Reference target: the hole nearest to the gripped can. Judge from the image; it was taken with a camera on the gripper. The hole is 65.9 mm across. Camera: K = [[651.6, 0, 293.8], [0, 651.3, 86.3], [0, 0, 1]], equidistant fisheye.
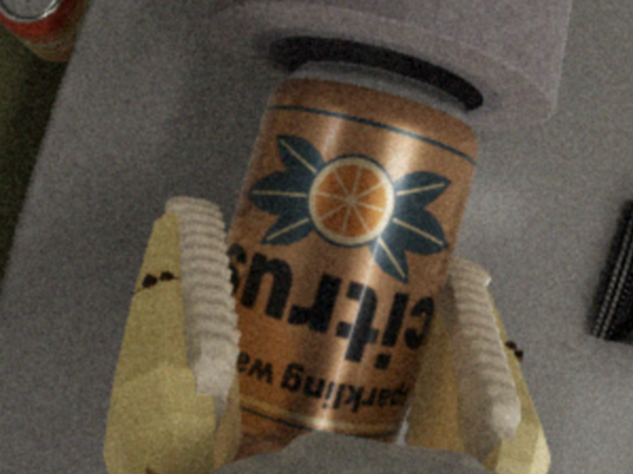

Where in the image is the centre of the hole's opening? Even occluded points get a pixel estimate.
[375, 78]

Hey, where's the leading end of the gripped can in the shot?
[382, 90]

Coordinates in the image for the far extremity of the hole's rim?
[370, 101]

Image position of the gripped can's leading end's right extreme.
[467, 113]

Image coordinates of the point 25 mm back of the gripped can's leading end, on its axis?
[361, 170]

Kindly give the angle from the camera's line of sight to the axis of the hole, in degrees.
76

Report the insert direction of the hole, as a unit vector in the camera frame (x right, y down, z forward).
[0.27, -0.94, 0.20]

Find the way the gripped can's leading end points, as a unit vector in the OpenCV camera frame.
[0.27, -0.94, 0.19]

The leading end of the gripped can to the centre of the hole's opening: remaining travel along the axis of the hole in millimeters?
2 mm

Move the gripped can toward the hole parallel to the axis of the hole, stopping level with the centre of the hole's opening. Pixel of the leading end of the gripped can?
[384, 84]

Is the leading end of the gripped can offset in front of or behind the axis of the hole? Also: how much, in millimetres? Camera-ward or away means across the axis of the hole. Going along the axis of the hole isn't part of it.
Hard to tell from this view: probably between 5 mm in front and 6 mm behind. I'd look again from closer, or from another side.

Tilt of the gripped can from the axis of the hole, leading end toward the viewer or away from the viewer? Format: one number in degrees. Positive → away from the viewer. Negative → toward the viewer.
0

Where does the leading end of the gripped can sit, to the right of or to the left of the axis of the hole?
right

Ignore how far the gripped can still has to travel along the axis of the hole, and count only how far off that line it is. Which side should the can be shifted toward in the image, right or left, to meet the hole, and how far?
Left, 3 mm

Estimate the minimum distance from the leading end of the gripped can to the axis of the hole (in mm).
5
